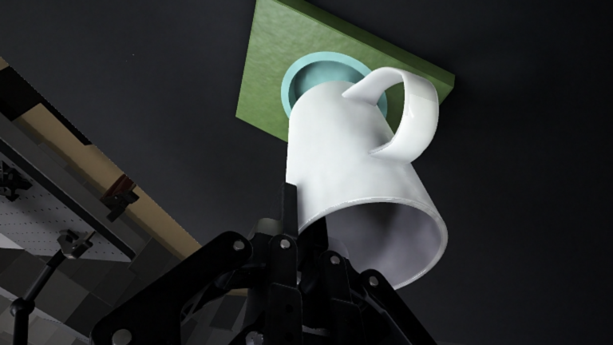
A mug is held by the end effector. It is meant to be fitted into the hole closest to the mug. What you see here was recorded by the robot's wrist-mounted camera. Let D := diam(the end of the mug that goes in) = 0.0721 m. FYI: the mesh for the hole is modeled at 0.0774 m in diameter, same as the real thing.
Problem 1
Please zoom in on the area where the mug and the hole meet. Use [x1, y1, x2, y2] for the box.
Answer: [160, 0, 460, 300]
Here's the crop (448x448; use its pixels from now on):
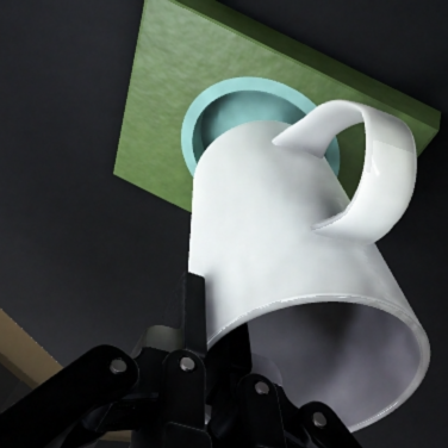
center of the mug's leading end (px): (258, 180)
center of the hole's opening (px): (256, 156)
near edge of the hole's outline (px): (285, 99)
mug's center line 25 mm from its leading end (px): (265, 207)
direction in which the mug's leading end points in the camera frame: [-0.07, -0.65, 0.76]
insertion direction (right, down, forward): [0.34, -0.68, 0.65]
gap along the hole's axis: 15.5 mm
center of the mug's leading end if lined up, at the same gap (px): (248, 172)
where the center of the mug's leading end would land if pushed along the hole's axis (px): (266, 163)

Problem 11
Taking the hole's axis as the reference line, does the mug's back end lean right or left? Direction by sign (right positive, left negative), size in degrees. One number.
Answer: 20.3

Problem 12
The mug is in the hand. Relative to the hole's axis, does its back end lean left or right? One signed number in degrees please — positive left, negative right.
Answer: -20.3

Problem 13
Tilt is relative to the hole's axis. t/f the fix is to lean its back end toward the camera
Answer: false

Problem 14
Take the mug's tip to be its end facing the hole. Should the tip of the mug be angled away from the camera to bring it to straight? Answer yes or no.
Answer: no

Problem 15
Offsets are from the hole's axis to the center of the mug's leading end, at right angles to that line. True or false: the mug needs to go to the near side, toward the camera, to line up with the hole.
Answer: True
